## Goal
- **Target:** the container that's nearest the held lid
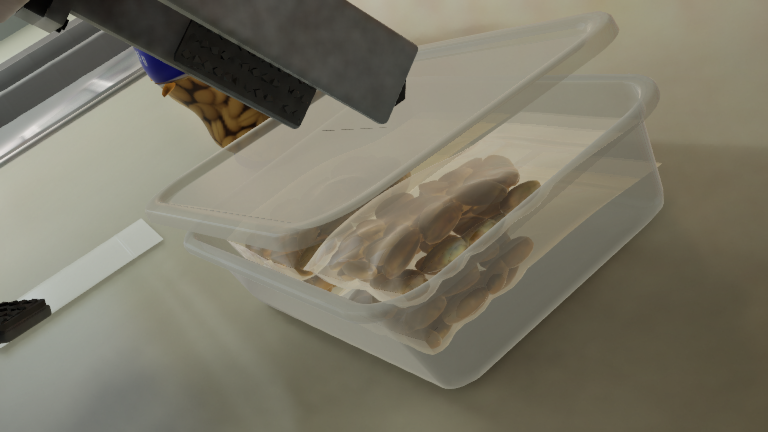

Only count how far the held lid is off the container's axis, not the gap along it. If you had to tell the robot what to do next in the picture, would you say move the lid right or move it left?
I'd say move it right.
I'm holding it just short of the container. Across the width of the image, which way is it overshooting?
To the left.
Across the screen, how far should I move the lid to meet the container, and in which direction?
4.3 mm to the right
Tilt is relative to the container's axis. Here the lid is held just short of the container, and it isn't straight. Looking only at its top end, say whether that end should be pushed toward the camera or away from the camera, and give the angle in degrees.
Toward the camera, 4.7°
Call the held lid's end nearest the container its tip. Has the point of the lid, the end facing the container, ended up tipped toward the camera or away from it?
Toward the camera
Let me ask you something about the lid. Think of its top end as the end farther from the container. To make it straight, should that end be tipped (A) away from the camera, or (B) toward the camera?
B
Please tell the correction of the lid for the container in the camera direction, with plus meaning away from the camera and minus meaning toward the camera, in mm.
-2.1 mm
